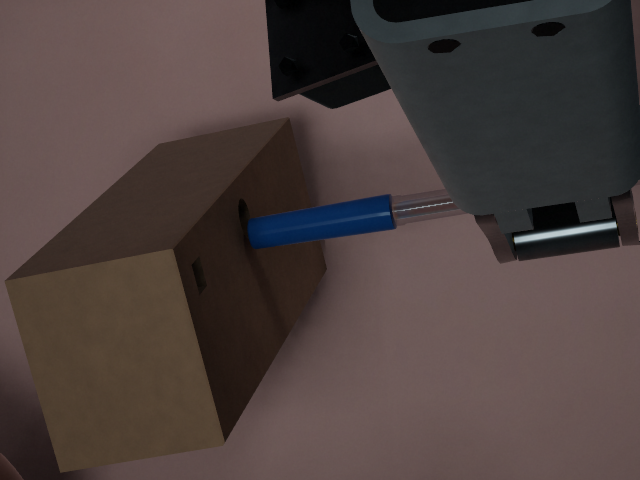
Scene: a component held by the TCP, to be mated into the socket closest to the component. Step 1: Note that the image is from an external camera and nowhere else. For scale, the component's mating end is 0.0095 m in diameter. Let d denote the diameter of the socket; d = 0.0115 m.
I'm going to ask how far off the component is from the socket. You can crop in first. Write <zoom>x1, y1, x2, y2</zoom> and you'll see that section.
<zoom>230, 140, 400, 310</zoom>
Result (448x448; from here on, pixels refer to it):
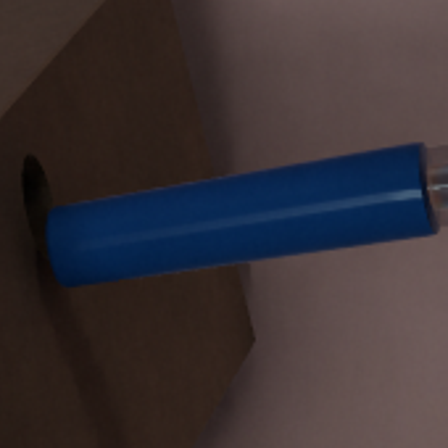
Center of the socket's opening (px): (39, 206)
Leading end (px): (54, 248)
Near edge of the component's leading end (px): (44, 250)
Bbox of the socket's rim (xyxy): [22, 154, 57, 259]
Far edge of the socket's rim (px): (53, 204)
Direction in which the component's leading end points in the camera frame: [-0.96, 0.15, 0.22]
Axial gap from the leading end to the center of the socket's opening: 2 mm
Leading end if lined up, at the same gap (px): (57, 203)
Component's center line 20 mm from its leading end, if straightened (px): (235, 213)
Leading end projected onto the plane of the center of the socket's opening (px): (36, 251)

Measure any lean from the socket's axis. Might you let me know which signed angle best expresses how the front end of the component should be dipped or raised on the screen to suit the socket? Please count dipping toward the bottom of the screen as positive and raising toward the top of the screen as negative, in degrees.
+2°

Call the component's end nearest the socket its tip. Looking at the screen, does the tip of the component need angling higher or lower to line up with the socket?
Lower

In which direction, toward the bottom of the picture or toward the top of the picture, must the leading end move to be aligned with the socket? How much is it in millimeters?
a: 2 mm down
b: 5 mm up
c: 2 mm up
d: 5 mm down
b

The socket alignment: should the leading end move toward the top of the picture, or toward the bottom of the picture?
Up

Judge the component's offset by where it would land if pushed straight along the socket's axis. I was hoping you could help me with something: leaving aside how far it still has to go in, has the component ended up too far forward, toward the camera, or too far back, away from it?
forward

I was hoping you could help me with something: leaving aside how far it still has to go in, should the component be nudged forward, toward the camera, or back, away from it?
back
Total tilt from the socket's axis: 2 deg
